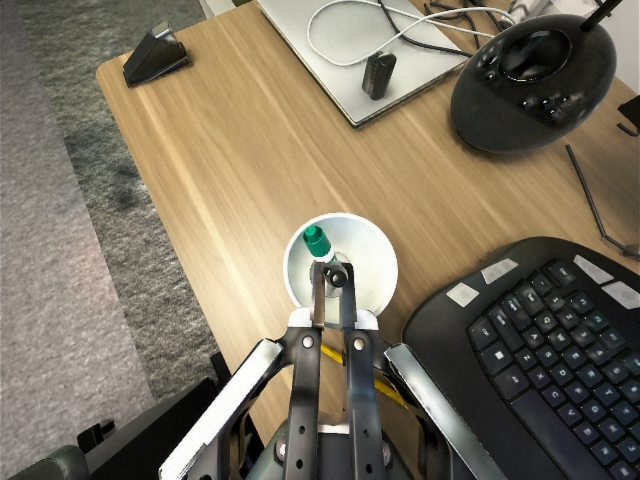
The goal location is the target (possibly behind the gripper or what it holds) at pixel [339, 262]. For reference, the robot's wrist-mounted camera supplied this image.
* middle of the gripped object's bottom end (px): (332, 270)
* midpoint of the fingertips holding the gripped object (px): (332, 267)
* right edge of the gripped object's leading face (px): (341, 270)
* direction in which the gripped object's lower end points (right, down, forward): [0.02, 0.08, 1.00]
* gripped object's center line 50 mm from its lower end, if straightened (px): (339, 262)
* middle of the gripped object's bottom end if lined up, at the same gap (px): (342, 258)
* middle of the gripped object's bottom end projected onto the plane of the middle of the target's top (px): (330, 272)
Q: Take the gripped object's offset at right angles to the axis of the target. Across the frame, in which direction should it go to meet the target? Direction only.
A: right
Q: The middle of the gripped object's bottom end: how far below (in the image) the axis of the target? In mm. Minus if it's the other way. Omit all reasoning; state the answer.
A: +8
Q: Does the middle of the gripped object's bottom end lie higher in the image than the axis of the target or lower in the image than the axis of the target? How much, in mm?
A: lower, 8 mm
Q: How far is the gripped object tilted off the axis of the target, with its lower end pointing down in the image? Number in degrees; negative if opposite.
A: -8
